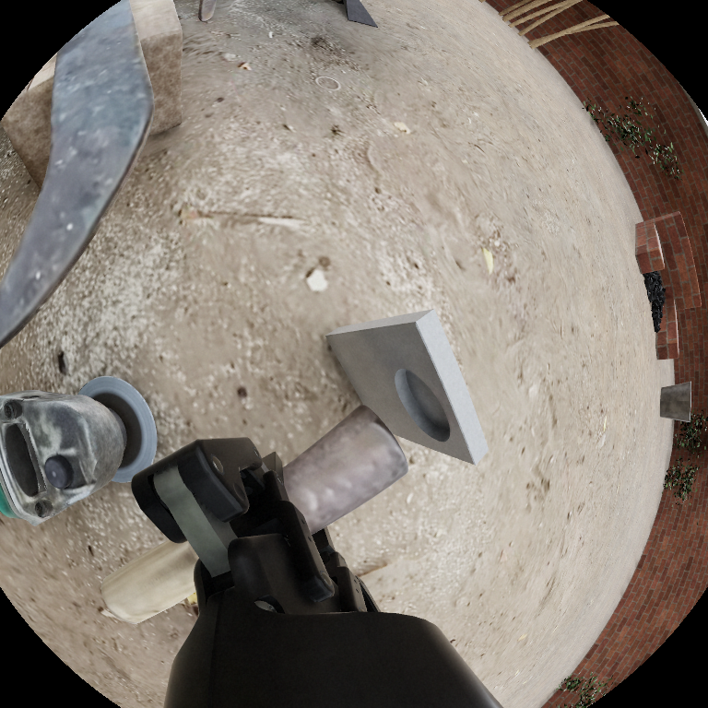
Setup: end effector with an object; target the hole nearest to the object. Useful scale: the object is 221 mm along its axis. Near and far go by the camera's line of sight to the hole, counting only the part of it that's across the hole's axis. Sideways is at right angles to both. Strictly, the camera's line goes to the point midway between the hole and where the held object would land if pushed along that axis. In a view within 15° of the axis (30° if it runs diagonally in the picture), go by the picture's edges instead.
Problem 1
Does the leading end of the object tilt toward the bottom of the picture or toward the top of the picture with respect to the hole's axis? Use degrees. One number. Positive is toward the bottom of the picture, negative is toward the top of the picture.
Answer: +2
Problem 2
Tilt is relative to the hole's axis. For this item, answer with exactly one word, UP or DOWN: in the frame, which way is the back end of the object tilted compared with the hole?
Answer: UP
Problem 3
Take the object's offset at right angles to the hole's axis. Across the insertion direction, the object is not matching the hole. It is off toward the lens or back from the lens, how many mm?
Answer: Back from the lens, 14.4 mm.
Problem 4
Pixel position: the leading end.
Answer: [383, 439]
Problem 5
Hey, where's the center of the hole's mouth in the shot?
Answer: [421, 407]
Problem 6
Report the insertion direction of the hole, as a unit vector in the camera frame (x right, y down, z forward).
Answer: [0.76, -0.52, 0.39]
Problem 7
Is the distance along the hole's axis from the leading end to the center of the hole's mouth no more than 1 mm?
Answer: No
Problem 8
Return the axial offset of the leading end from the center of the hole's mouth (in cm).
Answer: 2.82 cm
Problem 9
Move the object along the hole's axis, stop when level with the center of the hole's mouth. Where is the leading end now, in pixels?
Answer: [414, 413]
